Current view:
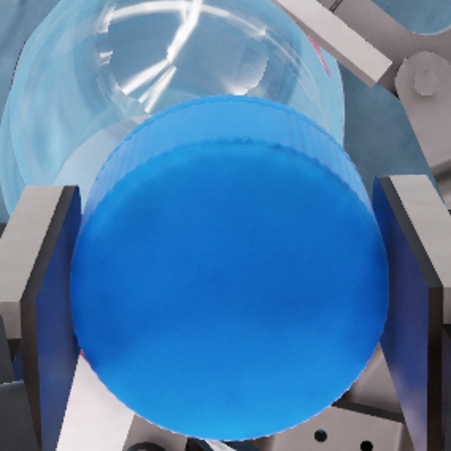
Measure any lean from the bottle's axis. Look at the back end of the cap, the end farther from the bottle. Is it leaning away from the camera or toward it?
Away

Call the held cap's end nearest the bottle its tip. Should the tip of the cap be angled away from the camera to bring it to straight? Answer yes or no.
yes

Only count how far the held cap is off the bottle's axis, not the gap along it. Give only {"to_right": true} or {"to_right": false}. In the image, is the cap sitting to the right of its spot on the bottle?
{"to_right": true}

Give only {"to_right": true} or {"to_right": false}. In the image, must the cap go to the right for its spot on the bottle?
{"to_right": false}

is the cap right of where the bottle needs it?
yes

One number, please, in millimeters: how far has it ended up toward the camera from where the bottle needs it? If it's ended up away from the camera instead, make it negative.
+1.0 mm

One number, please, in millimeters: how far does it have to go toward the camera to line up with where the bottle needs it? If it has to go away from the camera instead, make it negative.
-1.0 mm

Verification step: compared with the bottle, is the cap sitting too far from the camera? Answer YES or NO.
NO
